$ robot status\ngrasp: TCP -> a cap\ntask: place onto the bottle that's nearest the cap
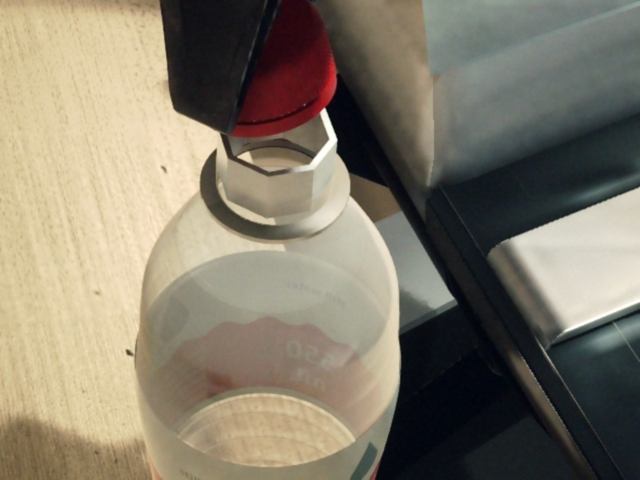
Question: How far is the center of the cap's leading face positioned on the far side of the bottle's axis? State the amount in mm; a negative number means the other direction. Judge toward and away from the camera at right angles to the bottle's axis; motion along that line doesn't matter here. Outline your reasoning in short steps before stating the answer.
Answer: Bottom at (264, 90), bottle at (276, 132)
Gap along the axis ≈ 7.3 mm
Pushed straight on, it lands at (264, 114)
Its miss has a component of 17.4 px away from the camera
Scale that way ≈ 3.36 px/mm
Offset = 17.4 / 3.36 = 5.2 mm
Answer: +5.2

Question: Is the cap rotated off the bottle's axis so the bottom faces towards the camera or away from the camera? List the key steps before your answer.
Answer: If it were straight, the cap would be seen about 46° from end-on
It's seen about 53° from end-on
Its top leans 53 - 46 = 7° away from the camera, so its bottom points towards the camera
Answer: Towards

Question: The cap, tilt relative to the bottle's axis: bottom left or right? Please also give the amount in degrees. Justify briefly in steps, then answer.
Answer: Bottom at (264, 90)
10 mm back along its center line: (256, 52)
If it were straight, that would be at (265, 55)
The difference has a component of 9.8 px left
At about 4.85 px/mm, that's 9.8 / 4.85 = 2.0 mm
Its top leans asin(2.0 / 10) = 12° that way, so its bottom points right
Answer: Right, 12 deg
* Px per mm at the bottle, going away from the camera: 3.4
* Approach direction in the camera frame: [-0.04, 0.64, 0.77]
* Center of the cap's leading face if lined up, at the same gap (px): (277, 108)
